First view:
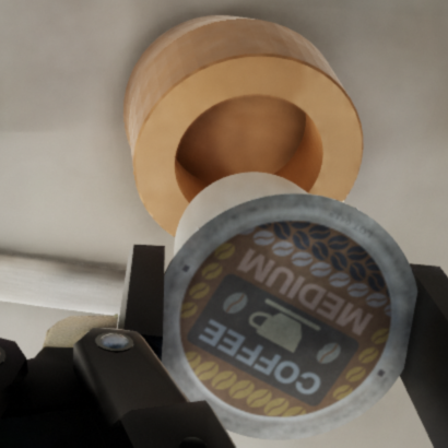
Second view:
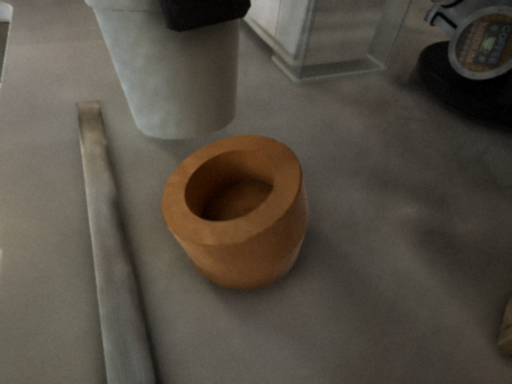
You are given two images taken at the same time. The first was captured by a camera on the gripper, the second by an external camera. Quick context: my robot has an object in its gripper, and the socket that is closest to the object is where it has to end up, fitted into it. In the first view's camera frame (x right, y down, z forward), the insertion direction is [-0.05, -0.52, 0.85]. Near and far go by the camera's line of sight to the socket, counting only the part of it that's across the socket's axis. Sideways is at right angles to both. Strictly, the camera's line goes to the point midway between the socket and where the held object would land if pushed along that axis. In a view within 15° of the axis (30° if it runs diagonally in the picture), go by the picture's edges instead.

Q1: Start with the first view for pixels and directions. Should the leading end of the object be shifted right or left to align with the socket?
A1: Right
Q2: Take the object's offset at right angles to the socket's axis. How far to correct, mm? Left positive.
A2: -6.1 mm
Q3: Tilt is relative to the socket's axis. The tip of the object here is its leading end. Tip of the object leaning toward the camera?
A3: No
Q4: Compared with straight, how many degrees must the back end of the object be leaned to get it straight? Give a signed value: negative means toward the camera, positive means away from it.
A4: +16°
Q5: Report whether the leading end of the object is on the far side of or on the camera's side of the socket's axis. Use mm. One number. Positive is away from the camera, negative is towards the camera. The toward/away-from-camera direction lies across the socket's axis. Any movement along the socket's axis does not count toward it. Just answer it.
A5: 0.6
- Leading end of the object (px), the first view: (249, 244)
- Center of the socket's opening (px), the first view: (248, 162)
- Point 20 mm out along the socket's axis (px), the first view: (262, 201)
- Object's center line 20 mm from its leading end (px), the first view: (264, 274)
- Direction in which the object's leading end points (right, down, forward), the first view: [-0.02, -0.26, 0.97]
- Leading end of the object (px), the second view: (187, 116)
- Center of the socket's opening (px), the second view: (228, 182)
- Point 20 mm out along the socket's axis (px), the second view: (214, 149)
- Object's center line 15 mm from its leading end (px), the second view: (180, 75)
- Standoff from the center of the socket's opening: 35.1 mm
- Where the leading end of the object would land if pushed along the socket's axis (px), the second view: (217, 179)
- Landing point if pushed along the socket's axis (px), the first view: (228, 170)
